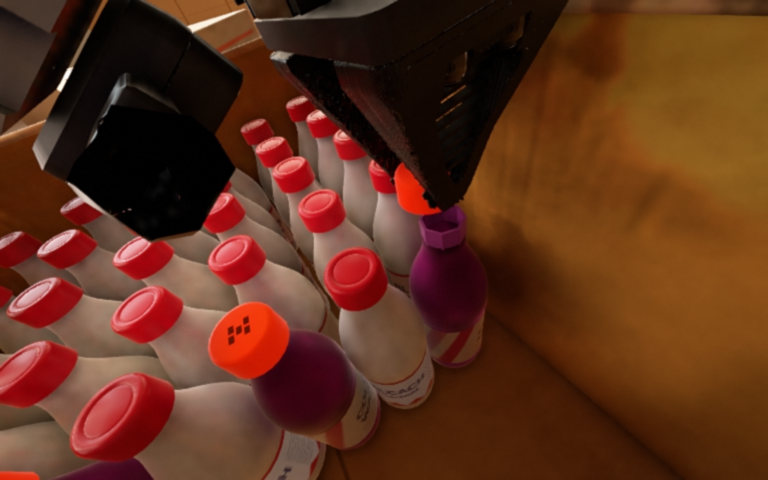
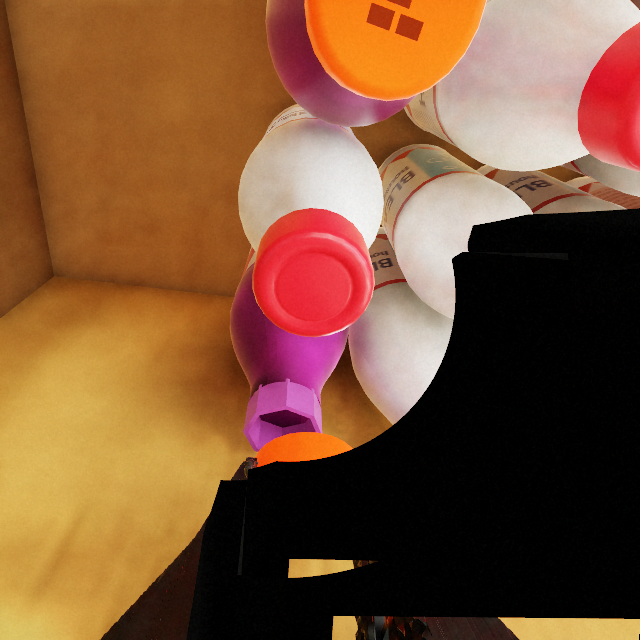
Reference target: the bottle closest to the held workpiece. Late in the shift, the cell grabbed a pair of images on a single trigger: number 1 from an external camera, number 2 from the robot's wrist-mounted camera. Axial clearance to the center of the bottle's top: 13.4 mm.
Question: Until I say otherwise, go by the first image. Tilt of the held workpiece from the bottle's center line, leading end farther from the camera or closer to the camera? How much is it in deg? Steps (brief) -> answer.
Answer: Leading end at (427, 194)
10 mm back along its center line: (425, 178)
If it were straight, that would be at (425, 178)
The difference has a component of 0.0 px farther from the camera
At about 1.21 px/mm, that's 0.0 / 1.21 = 0.0 mm
Its back end leans asin(0.0 / 10) = 0° that way
=> 0°
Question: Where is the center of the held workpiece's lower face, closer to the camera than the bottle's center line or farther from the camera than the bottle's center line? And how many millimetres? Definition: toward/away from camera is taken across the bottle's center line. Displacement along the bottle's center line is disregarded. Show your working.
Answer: The first image: leading end at (427, 194), bottle at (442, 217)
The second image: leading end at (306, 467), bottle at (283, 434)
Let g be the gap along the axis, d the offset away from the first image's camera, and s the offset to the right in the first image
s ≈ -6.4 mm
In the first image it looks 12.5 mm out along the axis: 0.73 g + 0.69 d + 0.02 s = 12.5
In the second image it looks 7.3 mm across the axis (right is positive): 0.75 d - 0.66 s = 7.3
Solving: g = 13.4 mm, d = 4.1 mm
=> 4.1 mm farther
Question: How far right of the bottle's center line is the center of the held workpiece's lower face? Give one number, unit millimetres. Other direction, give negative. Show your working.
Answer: Leading end at (427, 194), bottle at (442, 217)
Gap along the axis ≈ 13.4 mm
Pushed straight on, it lands at (429, 214)
Its miss has a component of 12.1 px left
Scale that way ≈ 1.89 px/mm
Offset = 12.1 / 1.89 = 6.4 mm
=> -6.4
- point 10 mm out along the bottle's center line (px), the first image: (441, 203)
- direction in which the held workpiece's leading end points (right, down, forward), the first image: [0.20, 0.67, 0.71]
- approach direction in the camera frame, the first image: [0.21, 0.67, 0.71]
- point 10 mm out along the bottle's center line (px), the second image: (281, 460)
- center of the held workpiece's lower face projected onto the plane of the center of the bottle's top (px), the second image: (306, 430)
